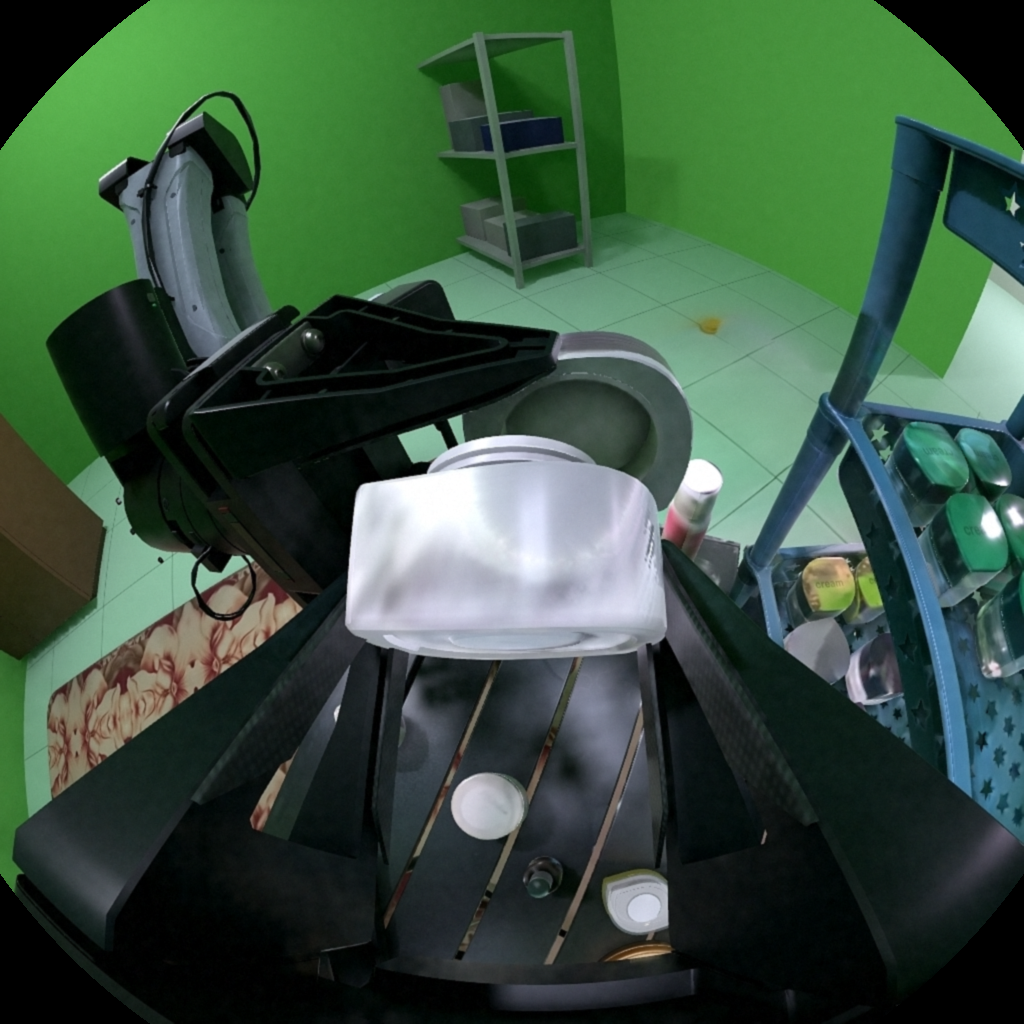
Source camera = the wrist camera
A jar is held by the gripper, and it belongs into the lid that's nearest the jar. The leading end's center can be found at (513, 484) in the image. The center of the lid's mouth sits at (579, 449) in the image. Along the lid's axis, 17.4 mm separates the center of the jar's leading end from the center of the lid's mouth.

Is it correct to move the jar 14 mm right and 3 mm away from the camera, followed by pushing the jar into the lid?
No. Swing the jar's back end 5.2° left and 19.5° towards the camera, pivoting on its leading end. Then make that move, and push it straight in.
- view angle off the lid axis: 37.6°
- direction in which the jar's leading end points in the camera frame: [0.00, -0.91, 0.41]
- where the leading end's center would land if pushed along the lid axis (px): (520, 434)
